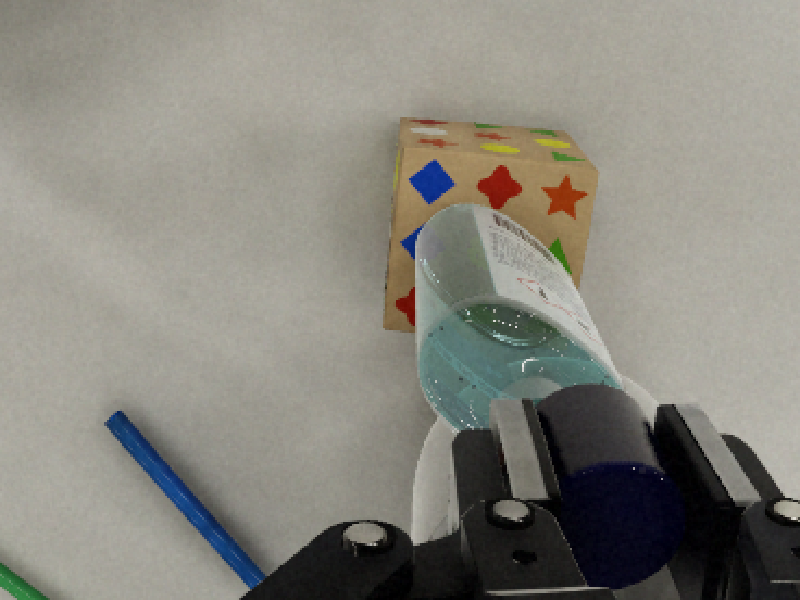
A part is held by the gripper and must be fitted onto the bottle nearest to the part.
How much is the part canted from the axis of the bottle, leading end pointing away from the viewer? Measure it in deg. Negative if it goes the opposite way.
-4
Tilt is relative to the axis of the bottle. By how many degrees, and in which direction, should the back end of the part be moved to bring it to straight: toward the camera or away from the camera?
4°, toward the camera
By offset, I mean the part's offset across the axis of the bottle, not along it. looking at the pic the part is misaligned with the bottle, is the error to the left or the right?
to the right
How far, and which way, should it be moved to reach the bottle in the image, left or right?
7.2 mm left
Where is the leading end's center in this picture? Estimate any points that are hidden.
(583, 443)
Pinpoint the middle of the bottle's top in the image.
(533, 414)
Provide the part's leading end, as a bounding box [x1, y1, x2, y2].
[515, 382, 650, 499]
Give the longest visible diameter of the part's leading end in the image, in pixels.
137
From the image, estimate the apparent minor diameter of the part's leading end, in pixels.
115
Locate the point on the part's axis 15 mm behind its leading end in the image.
(598, 490)
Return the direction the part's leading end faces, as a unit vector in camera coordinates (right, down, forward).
[0.02, -0.42, 0.91]
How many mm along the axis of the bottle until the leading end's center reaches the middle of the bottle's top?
19.1 mm
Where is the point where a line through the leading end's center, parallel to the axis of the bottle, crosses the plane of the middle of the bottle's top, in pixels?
(567, 398)
